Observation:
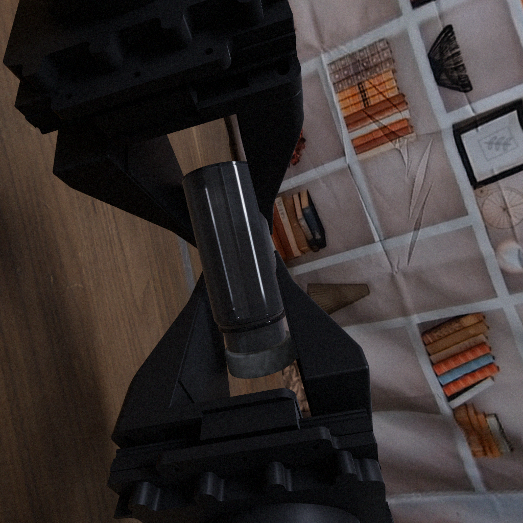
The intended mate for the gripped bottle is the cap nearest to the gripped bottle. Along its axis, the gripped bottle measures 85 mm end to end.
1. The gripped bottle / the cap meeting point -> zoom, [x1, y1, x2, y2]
[130, 130, 390, 390]
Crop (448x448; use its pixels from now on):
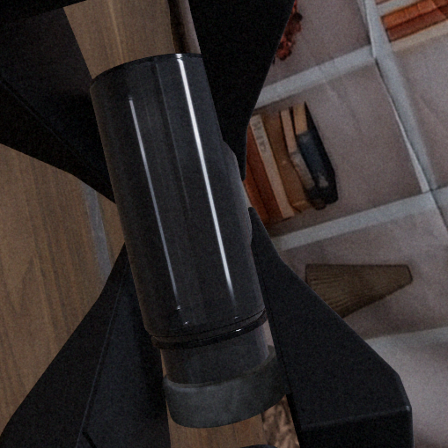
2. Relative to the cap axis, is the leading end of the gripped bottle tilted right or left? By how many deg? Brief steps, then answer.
Leading end at (218, 363)
50 mm back along its center line: (179, 194)
If it were straight, that would be at (176, 195)
The difference has a component of 3.7 px right
At about 3.5 px/mm, that's 3.7 / 3.5 = 1.1 mm
Its back end leans asin(1.1 / 50) = 1° that way, so its leading end points left
Final answer: left, 1 degree
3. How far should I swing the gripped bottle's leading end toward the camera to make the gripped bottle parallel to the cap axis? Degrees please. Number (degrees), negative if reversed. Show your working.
If it were straight, the gripped bottle would be seen about 73° from end-on
It's seen about 74° from end-on
Its back end leans 74 - 73 = 1° away from the camera, so its leading end points toward the camera
Final answer: -1
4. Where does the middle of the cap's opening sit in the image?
(220, 364)
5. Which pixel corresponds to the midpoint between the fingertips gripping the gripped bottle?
(198, 234)
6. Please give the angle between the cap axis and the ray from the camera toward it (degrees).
73 degrees
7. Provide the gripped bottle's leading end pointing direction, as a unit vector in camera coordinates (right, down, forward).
[0.22, 0.98, 0.04]
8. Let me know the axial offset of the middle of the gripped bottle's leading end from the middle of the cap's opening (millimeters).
1.1 mm
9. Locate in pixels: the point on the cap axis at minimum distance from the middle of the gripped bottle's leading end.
(219, 360)
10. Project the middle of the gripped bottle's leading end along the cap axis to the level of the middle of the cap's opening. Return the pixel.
(219, 366)
